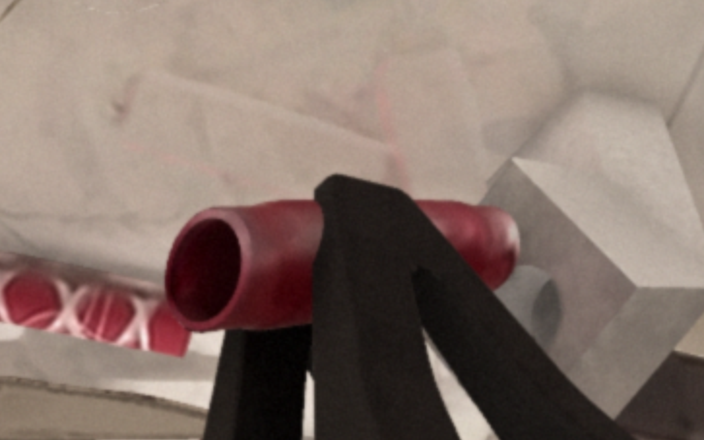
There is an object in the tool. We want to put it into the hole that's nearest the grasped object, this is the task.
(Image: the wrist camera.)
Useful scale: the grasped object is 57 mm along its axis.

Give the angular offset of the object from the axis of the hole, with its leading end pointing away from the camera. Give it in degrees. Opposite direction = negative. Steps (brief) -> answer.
If it were straight, the object would be seen about 34° from end-on
It's seen about 33° from end-on
Its back end leans 34 - 33 = 1° toward the camera, so its leading end points away from the camera
Answer: 1

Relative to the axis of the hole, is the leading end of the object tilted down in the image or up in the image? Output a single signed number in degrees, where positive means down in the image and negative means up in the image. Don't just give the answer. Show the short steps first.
Leading end at (482, 250)
50 mm back along its center line: (251, 266)
If it were straight, that would be at (246, 236)
The difference has a component of 30.7 px down in the image
At about 8.72 px/mm, that's 30.7 / 8.72 = 3.5 mm
Its back end leans asin(3.5 / 50) = 4° that way, so its leading end points up in the image
Answer: -4

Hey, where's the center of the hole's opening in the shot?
(518, 315)

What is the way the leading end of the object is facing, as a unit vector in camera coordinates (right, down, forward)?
[0.61, 0.12, 0.78]

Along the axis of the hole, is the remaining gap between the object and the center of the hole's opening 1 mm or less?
No

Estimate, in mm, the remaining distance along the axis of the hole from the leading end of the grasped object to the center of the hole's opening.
12.0 mm

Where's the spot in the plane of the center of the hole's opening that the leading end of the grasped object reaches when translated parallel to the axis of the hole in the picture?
(523, 252)

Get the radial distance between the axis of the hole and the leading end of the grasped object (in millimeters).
10.0 mm
